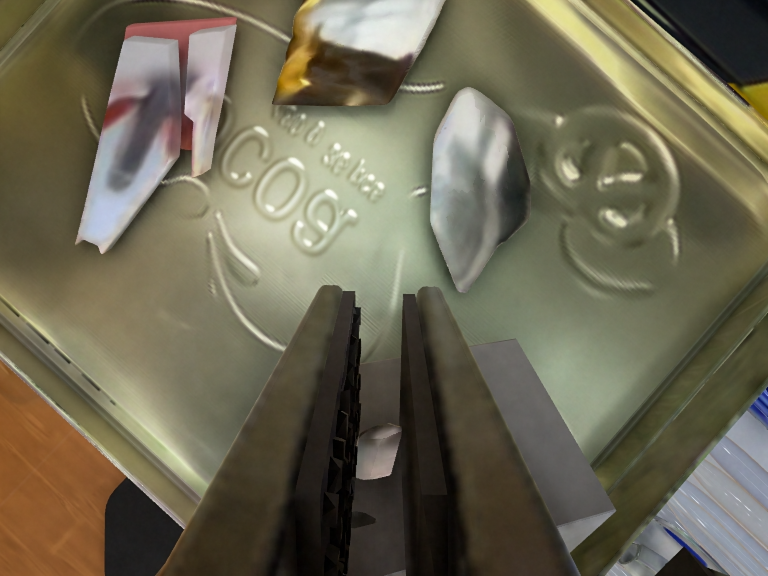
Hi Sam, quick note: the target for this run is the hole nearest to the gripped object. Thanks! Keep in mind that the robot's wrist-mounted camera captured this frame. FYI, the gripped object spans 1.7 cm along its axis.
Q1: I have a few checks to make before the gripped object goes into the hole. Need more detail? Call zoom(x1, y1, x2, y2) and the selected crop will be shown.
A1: zoom(260, 396, 440, 576)
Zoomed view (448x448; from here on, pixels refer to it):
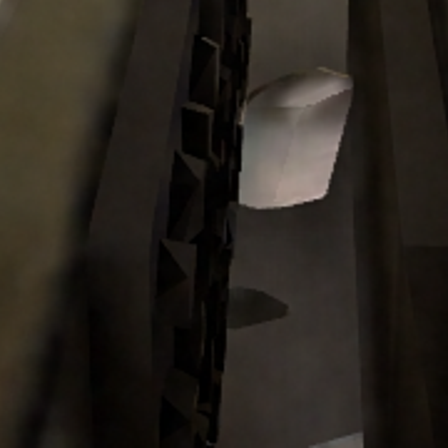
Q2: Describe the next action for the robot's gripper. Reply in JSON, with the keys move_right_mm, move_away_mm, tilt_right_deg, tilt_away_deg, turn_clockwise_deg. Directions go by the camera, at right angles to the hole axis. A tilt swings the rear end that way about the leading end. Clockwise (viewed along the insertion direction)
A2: {"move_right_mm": -0.7, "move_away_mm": -1.5, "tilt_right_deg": 0, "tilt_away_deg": 0, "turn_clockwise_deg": 0}
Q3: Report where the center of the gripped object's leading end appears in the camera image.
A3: (273, 200)
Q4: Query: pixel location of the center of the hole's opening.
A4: (236, 308)
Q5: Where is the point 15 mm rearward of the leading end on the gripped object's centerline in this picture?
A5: (301, 92)
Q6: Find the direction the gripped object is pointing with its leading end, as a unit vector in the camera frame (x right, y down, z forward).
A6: [-0.14, 0.70, 0.70]
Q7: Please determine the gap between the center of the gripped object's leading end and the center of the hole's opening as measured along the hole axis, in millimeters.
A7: 16 mm
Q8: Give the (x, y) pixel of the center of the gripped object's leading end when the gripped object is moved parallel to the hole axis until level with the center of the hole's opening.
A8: (249, 291)
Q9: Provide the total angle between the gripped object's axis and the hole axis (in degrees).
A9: 0°
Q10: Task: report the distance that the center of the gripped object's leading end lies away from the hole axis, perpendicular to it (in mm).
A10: 2 mm
